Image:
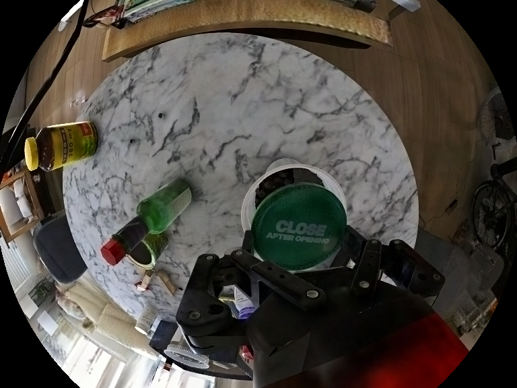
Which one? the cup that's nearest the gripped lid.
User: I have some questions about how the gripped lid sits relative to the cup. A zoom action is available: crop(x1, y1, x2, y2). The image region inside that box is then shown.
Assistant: crop(200, 90, 420, 310)
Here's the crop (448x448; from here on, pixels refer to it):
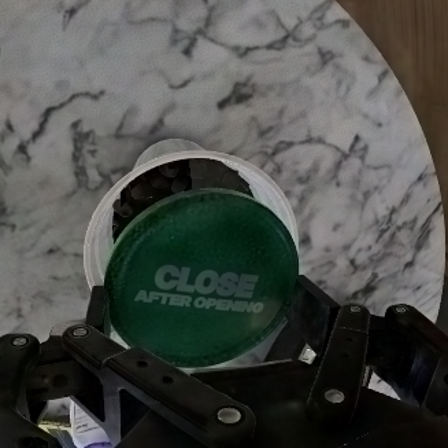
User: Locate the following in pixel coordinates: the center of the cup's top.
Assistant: (194, 263)
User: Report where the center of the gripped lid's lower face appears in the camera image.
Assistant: (202, 284)
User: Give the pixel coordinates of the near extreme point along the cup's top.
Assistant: (165, 156)
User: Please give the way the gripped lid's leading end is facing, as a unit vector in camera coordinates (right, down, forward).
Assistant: [0.01, -0.32, 0.95]
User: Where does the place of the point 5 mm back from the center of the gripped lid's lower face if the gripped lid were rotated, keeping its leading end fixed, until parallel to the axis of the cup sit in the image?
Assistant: (204, 290)
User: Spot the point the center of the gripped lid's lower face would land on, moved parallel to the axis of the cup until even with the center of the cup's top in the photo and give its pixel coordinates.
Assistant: (201, 280)
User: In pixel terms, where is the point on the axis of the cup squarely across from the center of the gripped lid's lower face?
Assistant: (195, 267)
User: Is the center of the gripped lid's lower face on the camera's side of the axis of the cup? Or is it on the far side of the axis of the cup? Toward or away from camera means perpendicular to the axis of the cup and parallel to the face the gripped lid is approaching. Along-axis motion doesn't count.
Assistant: far side
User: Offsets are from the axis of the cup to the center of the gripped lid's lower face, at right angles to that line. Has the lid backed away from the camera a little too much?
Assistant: Yes
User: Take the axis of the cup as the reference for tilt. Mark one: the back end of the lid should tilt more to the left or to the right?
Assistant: left
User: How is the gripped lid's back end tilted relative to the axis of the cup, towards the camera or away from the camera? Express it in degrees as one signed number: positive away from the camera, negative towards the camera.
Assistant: -1
